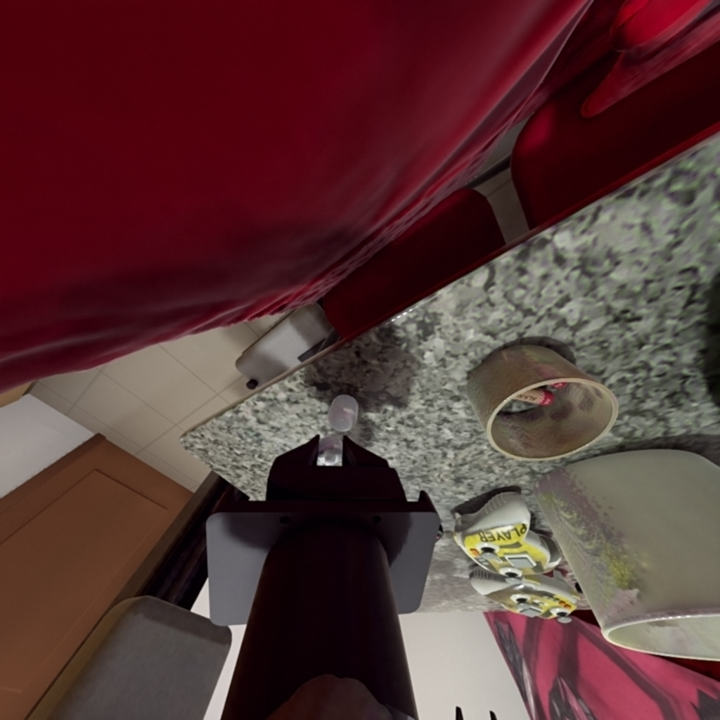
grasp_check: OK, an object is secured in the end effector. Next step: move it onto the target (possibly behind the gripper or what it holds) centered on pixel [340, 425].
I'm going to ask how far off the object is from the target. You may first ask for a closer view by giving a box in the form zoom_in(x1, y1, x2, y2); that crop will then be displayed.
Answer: zoom_in(270, 390, 370, 490)
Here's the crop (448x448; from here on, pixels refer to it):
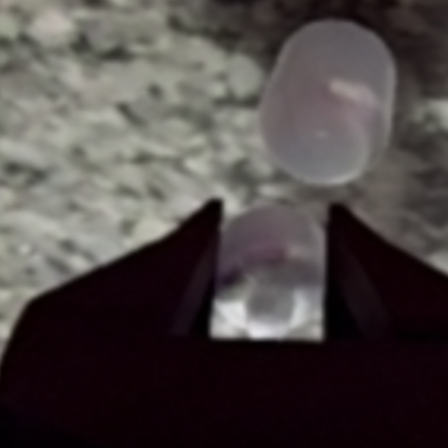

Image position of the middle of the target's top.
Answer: (315, 158)

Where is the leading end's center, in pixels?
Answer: (272, 243)

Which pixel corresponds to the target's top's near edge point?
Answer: (322, 130)

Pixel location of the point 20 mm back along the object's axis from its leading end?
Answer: (268, 324)

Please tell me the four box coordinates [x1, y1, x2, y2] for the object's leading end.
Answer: [217, 202, 326, 283]

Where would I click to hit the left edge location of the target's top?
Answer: (276, 148)

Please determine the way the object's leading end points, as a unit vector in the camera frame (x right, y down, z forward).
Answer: [-0.09, -0.42, 0.91]

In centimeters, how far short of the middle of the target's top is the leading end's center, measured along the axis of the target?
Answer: 1.38 cm

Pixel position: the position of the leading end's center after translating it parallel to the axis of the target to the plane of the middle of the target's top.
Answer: (286, 191)

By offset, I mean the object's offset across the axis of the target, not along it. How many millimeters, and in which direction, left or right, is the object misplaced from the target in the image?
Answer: 4.2 mm, left

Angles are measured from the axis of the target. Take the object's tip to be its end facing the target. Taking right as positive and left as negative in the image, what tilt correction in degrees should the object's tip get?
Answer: 9.8°

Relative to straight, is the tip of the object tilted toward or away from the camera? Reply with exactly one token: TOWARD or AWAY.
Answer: AWAY

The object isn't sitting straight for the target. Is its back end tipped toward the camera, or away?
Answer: Toward

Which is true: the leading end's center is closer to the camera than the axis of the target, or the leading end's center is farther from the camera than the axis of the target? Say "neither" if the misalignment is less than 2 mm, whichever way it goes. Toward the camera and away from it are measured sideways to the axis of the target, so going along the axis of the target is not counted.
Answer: farther
